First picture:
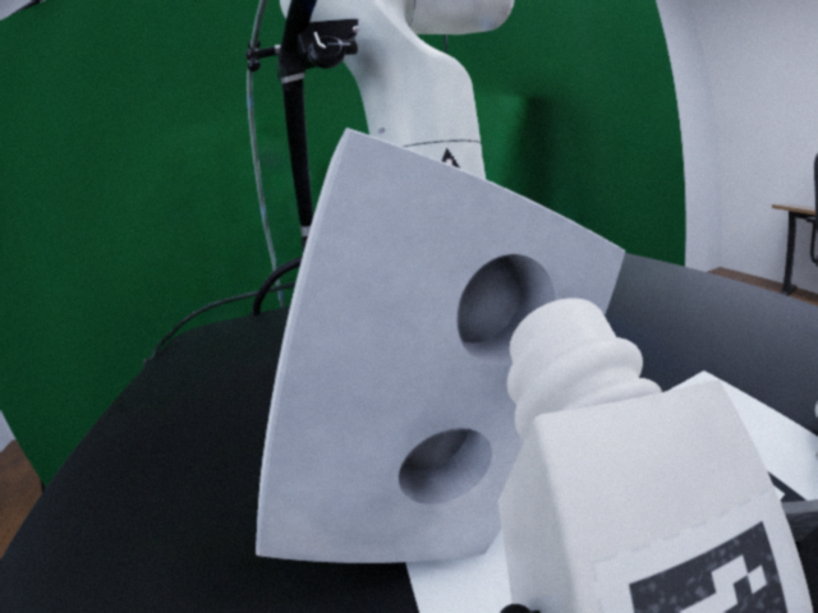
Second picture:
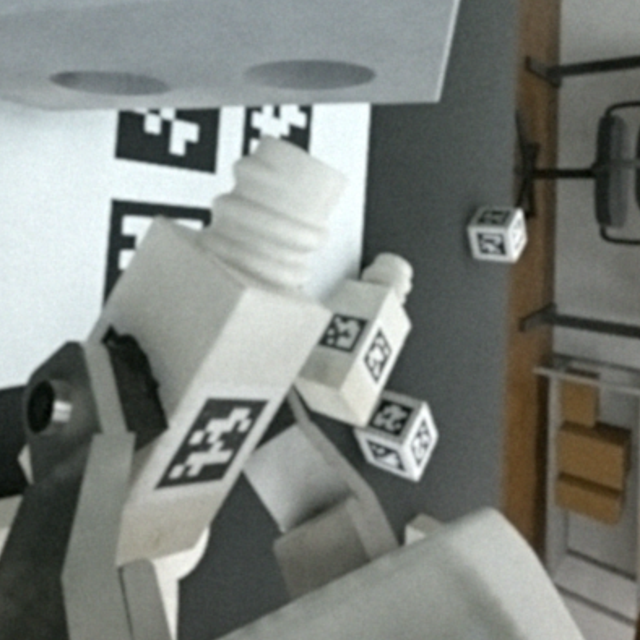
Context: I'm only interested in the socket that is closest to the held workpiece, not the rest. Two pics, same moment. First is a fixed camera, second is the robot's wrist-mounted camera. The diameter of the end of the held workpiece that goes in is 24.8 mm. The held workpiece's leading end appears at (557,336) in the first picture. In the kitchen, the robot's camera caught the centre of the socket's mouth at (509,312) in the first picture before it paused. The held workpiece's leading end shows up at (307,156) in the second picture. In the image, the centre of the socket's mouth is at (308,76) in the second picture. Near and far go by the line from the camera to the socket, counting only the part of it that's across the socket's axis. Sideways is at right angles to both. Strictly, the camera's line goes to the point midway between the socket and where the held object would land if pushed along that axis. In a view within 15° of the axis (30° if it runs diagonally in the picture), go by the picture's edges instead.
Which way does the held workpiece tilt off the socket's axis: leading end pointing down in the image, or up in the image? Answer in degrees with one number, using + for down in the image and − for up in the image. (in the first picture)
-28

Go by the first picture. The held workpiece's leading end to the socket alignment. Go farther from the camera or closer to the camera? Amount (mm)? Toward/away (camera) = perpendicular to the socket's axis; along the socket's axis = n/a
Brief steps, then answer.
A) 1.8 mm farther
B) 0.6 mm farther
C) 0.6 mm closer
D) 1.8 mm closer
The first picture: leading end at (557,336), socket at (509,312)
The second picture: leading end at (307,156), socket at (308,76)
Let g be the gap along the axis, d the offset away from the first picture's camera, and s the offset downward in the first picture
s ≈ -0.2 mm
In the first picture it looks 10.7 mm out along the axis: 0.59 g + 0.81 d = 10.7
In the second picture it looks 15.8 mm out along the axis: 0.98 g + 0.22 d + 0.01 s = 15.8
Solving: g = 15.7 mm, d = 1.8 mm
Answer: D
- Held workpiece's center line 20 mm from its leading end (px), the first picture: (592,423)
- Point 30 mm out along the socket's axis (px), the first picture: (602,362)
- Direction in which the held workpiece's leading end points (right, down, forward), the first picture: [-0.03, -0.65, 0.76]
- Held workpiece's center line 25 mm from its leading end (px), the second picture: (246,262)
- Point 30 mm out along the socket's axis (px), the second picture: (304,226)
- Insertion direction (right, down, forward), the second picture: [0.03, -1.00, 0.00]
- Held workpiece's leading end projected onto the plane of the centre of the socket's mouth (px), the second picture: (309,78)
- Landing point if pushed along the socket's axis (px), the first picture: (515,314)

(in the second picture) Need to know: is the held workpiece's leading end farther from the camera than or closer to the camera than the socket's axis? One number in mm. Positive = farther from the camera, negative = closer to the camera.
1.7

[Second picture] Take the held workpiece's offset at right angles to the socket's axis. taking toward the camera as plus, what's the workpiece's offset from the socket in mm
-1.7 mm
